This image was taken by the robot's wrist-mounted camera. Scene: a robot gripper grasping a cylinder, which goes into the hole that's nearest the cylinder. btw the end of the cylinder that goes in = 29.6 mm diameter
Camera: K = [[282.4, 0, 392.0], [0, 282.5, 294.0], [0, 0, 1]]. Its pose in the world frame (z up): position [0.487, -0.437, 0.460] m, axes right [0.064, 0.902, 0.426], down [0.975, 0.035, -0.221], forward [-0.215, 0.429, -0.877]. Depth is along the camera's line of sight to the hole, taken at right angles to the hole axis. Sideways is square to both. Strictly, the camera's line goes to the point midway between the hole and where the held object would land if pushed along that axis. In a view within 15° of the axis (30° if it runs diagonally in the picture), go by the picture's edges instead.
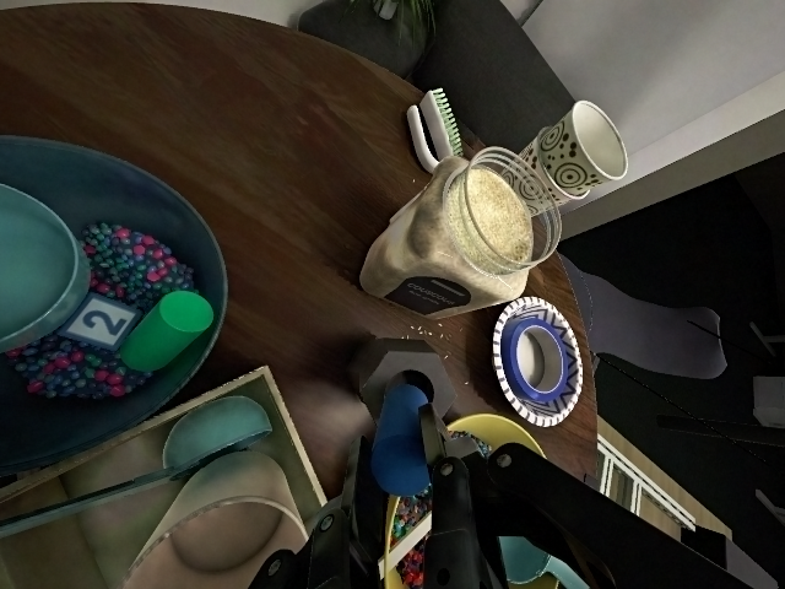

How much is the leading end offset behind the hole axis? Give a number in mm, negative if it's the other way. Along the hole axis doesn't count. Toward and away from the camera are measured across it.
+2.7

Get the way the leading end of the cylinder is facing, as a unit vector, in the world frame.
[-0.27, 0.50, -0.82]

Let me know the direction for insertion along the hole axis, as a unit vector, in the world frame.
[-0.28, 0.32, -0.90]

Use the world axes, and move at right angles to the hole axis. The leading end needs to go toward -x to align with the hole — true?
Yes
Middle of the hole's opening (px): (409, 394)
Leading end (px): (406, 405)
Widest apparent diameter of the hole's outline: 51 px
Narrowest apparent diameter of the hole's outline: 48 px
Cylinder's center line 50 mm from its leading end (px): (402, 453)
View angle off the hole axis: 25°
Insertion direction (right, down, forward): [-0.11, -0.06, 0.99]
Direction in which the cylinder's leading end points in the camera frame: [0.08, -0.06, 0.99]
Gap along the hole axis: 7.4 mm
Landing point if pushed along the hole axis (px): (404, 400)
